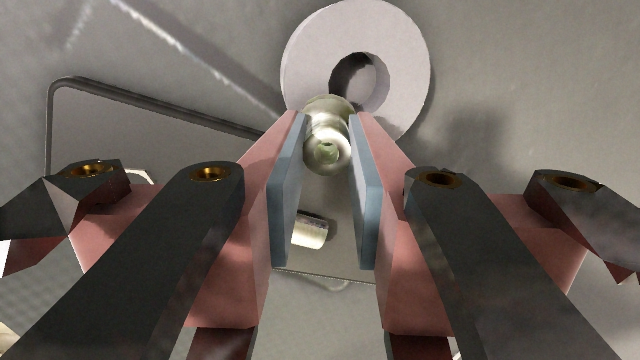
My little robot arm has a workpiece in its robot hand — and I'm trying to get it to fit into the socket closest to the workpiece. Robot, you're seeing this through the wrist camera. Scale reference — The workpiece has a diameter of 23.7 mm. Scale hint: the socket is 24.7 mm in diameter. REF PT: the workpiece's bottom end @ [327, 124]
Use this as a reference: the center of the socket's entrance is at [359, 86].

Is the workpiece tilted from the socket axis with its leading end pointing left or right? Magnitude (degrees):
Right, 11°

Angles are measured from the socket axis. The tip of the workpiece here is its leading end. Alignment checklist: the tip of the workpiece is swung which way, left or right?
right

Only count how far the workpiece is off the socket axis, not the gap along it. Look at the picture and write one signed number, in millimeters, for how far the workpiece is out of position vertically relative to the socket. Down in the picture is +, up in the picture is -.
+14 mm

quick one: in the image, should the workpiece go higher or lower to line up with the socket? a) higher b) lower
a

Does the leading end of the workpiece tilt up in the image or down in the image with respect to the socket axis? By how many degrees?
Up, 4°
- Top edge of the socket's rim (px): [361, 50]
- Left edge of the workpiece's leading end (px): [297, 123]
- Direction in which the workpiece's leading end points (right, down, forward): [0.03, -0.50, 0.86]
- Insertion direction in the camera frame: [-0.17, -0.44, 0.88]
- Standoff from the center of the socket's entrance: 3 mm
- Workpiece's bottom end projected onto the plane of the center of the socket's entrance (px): [326, 122]
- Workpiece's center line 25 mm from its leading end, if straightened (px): [342, 145]
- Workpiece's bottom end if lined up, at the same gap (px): [361, 87]
